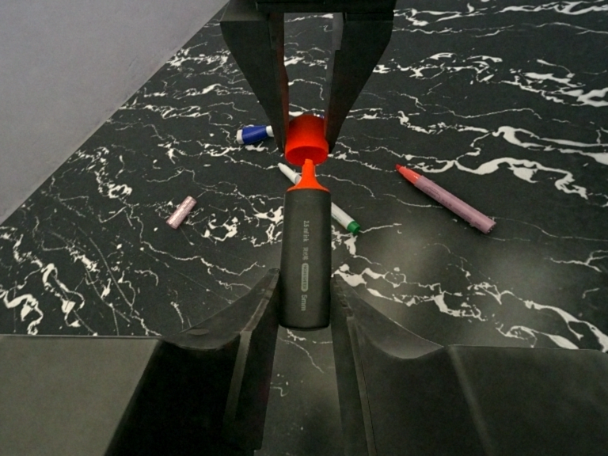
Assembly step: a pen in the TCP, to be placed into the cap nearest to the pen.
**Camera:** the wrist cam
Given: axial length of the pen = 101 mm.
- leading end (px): (308, 158)
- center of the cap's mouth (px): (306, 156)
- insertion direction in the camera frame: [0.01, -0.83, 0.55]
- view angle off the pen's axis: 50°
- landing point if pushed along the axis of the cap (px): (308, 157)
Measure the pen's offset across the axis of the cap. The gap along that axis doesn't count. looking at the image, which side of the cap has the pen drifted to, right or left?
right
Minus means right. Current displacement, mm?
-1.4 mm
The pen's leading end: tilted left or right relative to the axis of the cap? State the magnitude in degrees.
1° right
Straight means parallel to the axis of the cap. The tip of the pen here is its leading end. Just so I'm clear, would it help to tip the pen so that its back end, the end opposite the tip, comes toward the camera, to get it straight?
Yes
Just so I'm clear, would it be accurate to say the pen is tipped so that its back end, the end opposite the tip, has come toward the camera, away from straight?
No
